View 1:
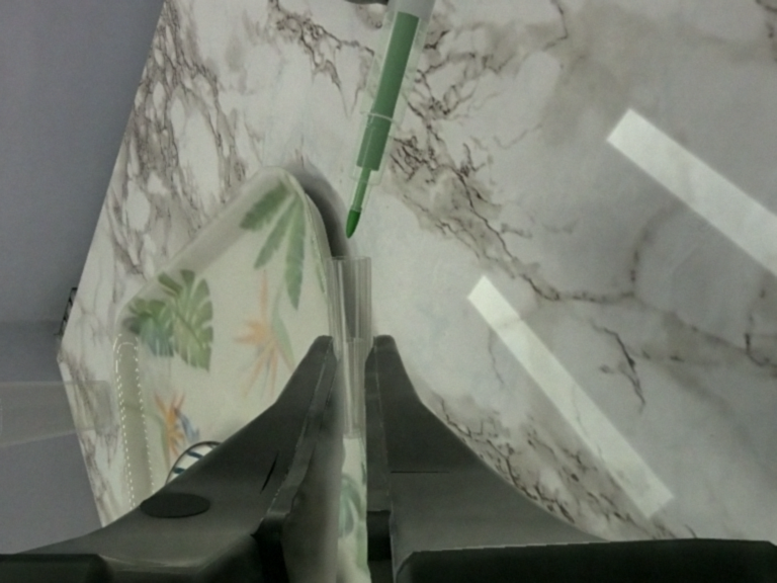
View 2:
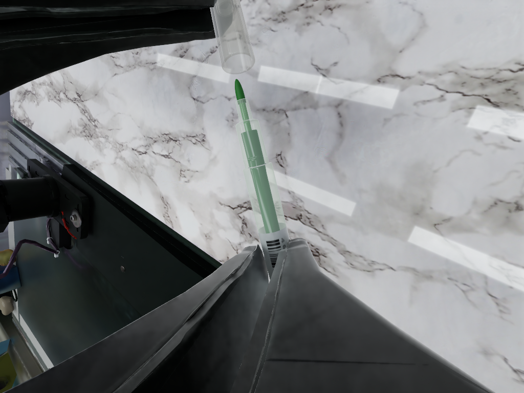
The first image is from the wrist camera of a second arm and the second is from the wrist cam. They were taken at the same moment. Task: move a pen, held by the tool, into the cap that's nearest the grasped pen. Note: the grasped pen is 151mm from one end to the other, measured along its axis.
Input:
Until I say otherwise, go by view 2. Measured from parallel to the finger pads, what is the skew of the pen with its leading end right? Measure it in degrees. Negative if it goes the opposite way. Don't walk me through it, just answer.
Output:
0
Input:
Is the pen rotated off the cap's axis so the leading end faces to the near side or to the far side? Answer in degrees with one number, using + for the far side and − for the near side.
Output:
-17
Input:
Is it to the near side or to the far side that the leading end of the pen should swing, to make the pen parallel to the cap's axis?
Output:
far side
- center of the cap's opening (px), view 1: [348, 258]
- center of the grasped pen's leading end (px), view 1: [348, 238]
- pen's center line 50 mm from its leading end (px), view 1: [409, 13]
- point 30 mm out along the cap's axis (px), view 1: [344, 121]
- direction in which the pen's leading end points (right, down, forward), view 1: [-0.27, 0.96, 0.08]
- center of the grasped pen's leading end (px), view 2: [236, 78]
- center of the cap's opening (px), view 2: [238, 63]
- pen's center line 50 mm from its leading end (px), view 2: [273, 232]
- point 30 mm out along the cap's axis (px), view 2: [260, 157]
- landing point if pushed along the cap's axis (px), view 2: [233, 65]
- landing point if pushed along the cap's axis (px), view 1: [348, 259]
